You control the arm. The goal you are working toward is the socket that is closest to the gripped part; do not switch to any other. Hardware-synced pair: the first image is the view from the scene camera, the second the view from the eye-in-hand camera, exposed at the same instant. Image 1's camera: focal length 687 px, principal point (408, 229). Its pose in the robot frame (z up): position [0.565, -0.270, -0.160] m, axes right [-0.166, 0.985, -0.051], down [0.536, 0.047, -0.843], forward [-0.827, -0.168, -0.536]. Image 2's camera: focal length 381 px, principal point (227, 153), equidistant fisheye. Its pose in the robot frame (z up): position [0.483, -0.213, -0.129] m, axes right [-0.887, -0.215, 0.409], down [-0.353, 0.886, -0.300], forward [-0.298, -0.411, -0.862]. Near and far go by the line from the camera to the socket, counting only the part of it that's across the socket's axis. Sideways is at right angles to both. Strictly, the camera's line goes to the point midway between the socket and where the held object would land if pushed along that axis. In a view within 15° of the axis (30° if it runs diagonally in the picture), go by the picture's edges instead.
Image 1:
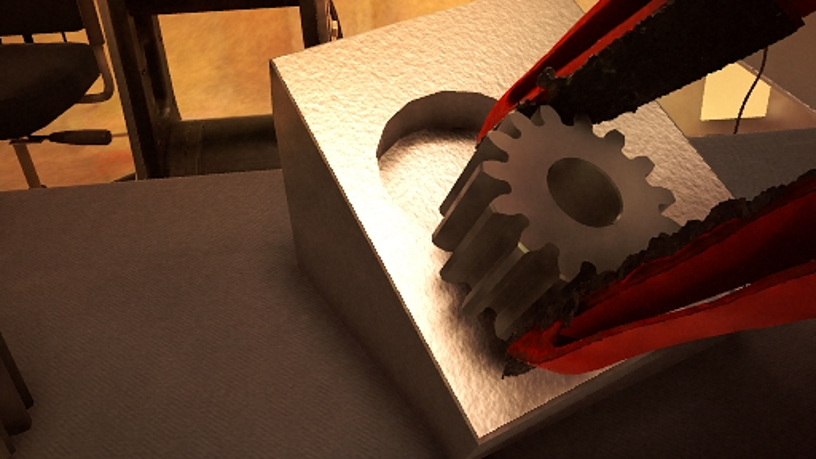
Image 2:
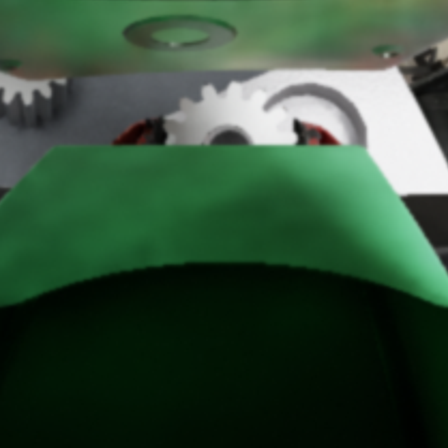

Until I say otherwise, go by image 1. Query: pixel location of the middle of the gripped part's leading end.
(523, 258)
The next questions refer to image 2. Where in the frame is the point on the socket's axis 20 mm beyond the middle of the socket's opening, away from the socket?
(319, 123)
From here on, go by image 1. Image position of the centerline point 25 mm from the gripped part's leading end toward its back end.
(584, 192)
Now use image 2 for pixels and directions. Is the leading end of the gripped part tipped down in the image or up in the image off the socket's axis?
Up
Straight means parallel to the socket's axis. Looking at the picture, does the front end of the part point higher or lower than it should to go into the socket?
higher
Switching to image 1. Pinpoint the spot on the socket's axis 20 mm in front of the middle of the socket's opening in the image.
(487, 110)
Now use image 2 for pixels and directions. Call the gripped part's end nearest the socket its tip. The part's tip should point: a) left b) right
b
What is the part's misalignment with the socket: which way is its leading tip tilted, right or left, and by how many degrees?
Left, 3 degrees
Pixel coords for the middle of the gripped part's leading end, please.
(229, 151)
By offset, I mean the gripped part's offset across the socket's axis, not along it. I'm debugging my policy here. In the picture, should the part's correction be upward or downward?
Upward
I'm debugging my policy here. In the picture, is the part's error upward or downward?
Downward
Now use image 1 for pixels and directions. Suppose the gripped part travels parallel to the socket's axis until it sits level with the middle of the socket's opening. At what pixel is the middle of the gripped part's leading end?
(513, 275)
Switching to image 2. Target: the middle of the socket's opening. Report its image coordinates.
(311, 137)
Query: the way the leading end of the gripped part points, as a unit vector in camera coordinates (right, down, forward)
[0.02, -0.01, 1.00]
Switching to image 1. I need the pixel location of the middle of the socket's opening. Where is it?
(468, 162)
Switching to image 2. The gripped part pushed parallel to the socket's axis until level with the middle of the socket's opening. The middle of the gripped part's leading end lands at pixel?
(231, 155)
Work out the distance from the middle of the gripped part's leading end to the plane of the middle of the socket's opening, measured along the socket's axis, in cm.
0.86 cm
